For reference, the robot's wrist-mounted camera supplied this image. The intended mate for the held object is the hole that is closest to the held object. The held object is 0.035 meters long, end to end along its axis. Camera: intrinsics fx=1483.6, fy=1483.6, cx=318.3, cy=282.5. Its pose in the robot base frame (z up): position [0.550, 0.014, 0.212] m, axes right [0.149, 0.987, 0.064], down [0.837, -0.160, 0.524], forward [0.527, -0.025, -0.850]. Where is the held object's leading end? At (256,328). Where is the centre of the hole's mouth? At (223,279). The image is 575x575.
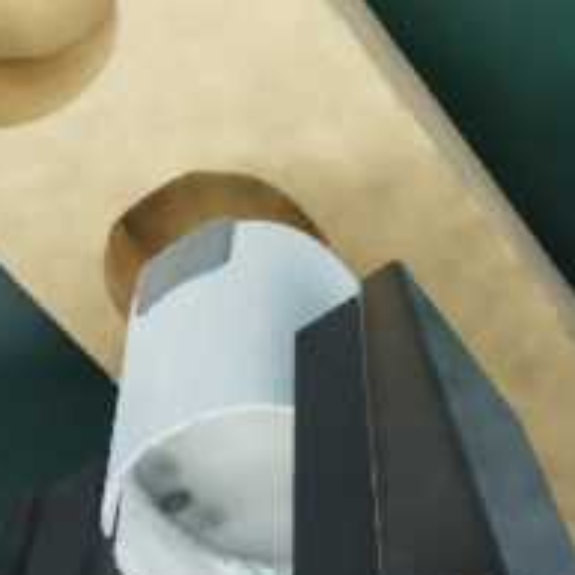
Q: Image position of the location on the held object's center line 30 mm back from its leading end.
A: (259,497)

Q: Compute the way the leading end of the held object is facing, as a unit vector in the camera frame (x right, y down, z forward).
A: [-0.05, -0.52, 0.86]

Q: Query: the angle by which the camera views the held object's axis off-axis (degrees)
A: 33 degrees

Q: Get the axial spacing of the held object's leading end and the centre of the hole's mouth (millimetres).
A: 22.0 mm

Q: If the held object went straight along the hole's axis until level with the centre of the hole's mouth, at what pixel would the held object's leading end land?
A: (251,232)

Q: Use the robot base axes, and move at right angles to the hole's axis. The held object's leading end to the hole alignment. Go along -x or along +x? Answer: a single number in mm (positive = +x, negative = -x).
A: 6.2

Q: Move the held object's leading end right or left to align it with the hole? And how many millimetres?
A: Left, 3.8 mm

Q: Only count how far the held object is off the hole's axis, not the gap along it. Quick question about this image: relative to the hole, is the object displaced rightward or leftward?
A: It's displaced rightward.

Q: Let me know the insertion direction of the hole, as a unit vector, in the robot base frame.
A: [0.00, 0.00, -1.00]

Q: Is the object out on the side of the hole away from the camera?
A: No

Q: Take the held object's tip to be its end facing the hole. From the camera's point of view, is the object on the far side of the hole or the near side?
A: The near side

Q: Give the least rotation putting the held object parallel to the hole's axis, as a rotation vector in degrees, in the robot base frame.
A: [-1, 1, 0]

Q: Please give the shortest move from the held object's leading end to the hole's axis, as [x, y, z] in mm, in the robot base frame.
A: [6.2, -4.8, 0.0]

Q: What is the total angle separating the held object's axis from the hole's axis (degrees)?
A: 1 degree
